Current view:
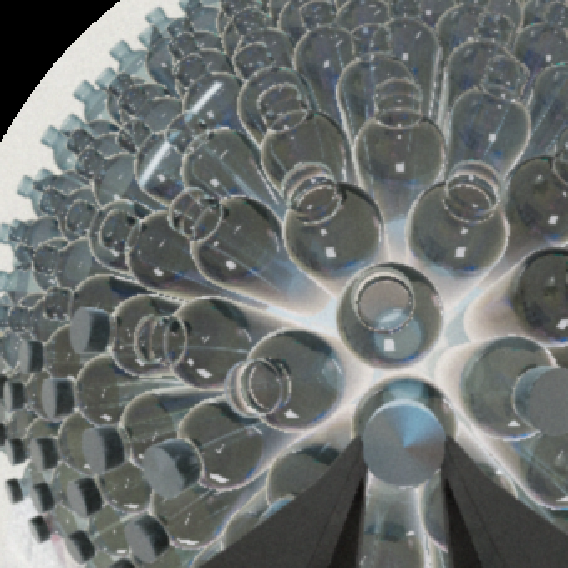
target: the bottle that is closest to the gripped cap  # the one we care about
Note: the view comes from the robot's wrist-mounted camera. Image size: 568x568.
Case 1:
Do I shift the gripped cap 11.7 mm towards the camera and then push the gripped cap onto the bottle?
Not yet. That move goes the wrong way. Shift the gripped cap 11.7 mm away from the camera. Then push it straight on.
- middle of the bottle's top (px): [403, 461]
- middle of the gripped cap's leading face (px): [403, 436]
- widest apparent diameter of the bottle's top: 62 px
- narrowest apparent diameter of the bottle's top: 57 px
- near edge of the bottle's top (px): [404, 431]
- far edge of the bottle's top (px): [403, 490]
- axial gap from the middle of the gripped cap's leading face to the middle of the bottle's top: 4.6 mm
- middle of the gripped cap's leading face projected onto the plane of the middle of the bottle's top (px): [403, 433]
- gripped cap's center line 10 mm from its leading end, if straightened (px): [403, 443]
